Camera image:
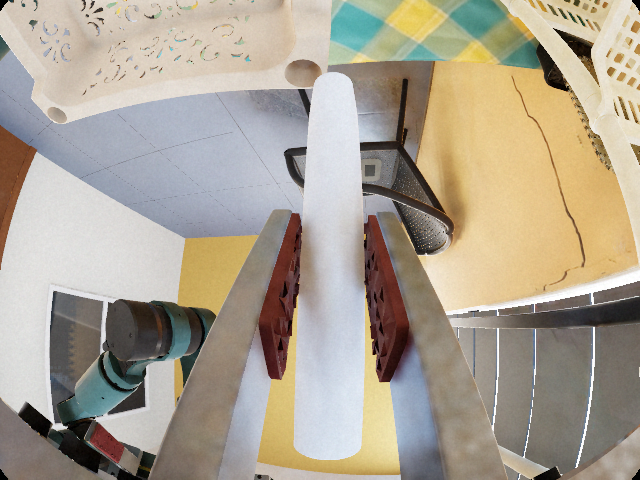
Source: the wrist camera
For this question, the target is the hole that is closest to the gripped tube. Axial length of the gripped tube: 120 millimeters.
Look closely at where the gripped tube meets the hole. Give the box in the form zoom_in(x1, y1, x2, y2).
zoom_in(260, 10, 460, 210)
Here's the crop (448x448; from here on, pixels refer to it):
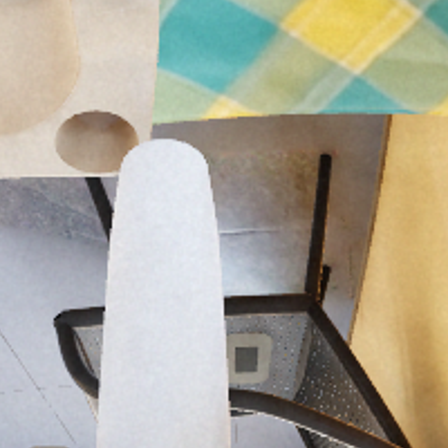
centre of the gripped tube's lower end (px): (164, 170)
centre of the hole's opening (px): (96, 142)
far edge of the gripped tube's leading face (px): (160, 201)
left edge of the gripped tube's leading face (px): (120, 168)
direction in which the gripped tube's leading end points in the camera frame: [0.03, -0.95, 0.30]
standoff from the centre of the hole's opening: 13.6 mm
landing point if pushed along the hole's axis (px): (163, 126)
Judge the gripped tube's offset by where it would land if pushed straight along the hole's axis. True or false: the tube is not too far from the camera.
True
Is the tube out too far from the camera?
No
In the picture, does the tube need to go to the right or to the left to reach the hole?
It needs to go to the left.
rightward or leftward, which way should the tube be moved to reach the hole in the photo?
leftward
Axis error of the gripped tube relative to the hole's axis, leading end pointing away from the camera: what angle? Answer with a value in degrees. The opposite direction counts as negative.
0
